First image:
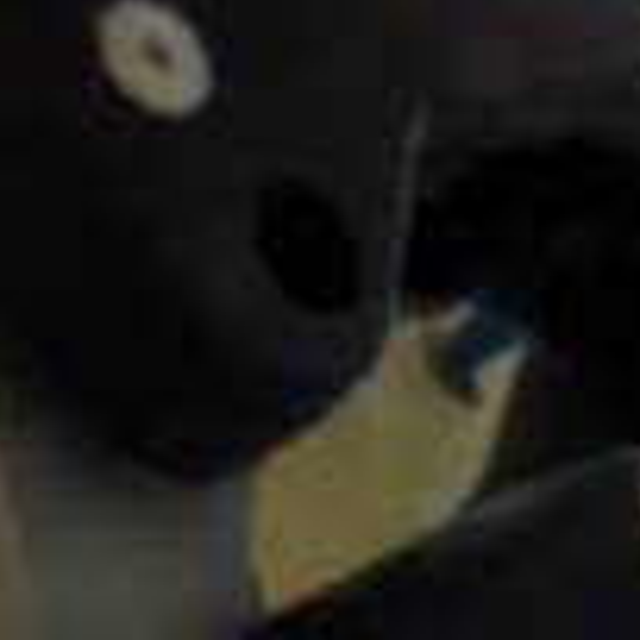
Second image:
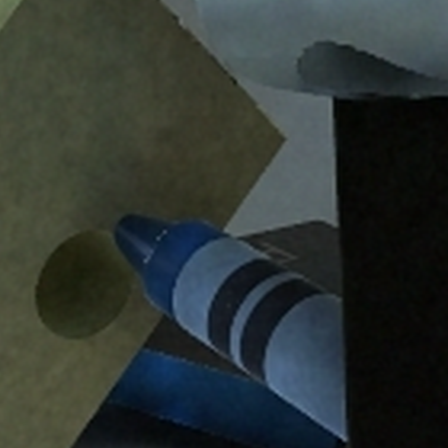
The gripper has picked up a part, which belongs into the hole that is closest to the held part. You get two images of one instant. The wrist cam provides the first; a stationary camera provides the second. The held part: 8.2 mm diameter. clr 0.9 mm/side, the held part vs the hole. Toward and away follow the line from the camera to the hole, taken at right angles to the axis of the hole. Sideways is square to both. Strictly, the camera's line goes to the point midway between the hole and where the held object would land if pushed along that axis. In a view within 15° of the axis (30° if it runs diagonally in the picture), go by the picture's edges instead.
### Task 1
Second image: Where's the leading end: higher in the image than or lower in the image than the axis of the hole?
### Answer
higher

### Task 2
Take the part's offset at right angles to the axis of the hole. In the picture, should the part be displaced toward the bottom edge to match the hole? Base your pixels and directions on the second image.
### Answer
Yes

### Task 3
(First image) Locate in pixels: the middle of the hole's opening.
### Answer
(449, 365)

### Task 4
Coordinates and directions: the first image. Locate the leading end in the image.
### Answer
(442, 370)

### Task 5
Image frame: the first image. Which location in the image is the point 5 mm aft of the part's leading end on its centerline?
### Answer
(479, 338)

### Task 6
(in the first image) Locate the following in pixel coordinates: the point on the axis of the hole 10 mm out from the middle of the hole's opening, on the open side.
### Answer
(520, 306)

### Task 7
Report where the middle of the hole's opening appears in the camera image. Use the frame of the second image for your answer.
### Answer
(86, 285)

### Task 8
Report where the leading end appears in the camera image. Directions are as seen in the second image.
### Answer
(123, 227)

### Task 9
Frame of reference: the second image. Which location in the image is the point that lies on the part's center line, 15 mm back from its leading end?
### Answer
(232, 297)

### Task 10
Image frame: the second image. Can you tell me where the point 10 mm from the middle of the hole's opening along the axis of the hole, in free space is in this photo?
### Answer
(152, 327)

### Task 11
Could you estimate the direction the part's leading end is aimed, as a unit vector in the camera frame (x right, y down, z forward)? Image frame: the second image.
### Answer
[-0.60, -0.41, 0.69]

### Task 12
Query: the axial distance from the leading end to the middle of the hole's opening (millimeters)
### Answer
1.5

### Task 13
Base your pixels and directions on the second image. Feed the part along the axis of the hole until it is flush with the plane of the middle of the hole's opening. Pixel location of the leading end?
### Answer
(113, 222)

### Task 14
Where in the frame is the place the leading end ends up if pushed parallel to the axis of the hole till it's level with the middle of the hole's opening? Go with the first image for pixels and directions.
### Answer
(431, 380)

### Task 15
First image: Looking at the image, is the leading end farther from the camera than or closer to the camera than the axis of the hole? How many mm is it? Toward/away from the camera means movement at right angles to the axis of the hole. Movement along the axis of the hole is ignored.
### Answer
6.0 mm closer

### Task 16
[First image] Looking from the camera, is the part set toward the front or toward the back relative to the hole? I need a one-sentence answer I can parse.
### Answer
It is set toward the front.
